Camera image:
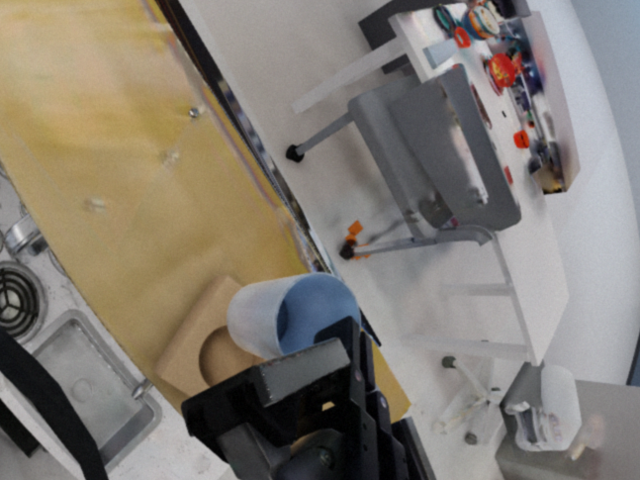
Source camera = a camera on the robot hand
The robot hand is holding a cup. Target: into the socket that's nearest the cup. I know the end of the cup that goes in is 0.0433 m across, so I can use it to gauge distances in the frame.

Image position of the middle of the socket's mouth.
(232, 359)
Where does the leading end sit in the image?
(258, 318)
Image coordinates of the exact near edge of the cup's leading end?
(227, 308)
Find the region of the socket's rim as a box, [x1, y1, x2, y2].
[198, 324, 263, 394]
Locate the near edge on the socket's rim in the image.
(199, 352)
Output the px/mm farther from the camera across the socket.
1.4
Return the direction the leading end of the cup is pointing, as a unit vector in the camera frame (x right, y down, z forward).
[-0.65, -0.02, 0.76]
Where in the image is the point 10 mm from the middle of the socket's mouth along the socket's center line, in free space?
(237, 362)
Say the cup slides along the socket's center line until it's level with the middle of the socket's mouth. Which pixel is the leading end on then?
(239, 315)
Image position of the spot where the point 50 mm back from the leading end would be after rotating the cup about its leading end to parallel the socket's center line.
(302, 323)
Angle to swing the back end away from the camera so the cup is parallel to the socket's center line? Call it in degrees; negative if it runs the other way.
-1
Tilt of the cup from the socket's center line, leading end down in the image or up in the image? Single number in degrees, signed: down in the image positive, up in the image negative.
0
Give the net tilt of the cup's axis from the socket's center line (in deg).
1 deg
